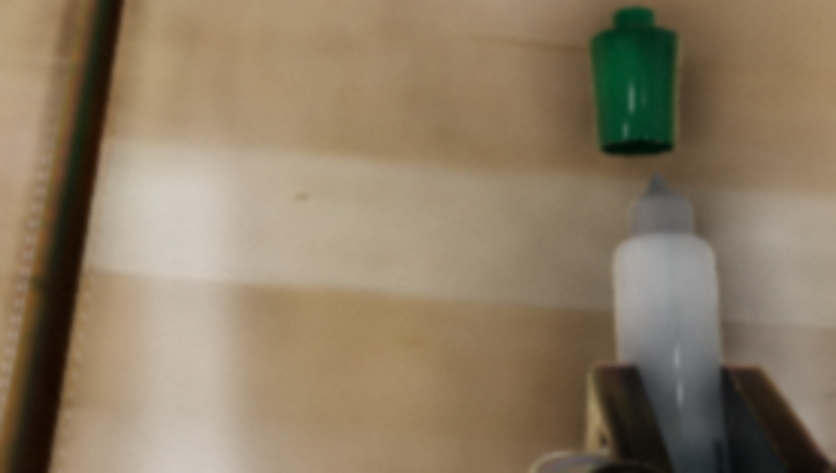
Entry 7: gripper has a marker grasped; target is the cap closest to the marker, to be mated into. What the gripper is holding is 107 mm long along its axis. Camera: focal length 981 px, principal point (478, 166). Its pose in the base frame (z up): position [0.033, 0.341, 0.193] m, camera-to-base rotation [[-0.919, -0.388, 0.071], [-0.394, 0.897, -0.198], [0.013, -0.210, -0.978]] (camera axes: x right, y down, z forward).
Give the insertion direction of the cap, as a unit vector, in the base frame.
[0.38, -0.92, 0.00]
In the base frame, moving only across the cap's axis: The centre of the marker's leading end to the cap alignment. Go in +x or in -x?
+x
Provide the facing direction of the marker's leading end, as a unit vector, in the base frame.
[0.36, -0.90, -0.25]
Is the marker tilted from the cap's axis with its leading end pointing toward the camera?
No
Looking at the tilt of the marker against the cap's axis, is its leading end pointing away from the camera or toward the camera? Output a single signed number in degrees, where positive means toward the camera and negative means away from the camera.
-14
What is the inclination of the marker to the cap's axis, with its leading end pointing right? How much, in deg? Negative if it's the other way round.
-2
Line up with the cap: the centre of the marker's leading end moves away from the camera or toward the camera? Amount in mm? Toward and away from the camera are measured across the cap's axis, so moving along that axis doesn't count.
Unclear from this view: probably between 4 mm toward and 7 mm away. A closer look or another angle would help.
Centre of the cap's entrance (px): (636, 148)
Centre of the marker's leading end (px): (657, 172)
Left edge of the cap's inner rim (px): (600, 149)
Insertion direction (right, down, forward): [0.01, -0.98, 0.21]
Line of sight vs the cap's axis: 77°
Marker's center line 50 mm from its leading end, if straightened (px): (664, 452)
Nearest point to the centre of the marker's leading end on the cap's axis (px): (637, 178)
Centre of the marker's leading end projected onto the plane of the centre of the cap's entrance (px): (656, 142)
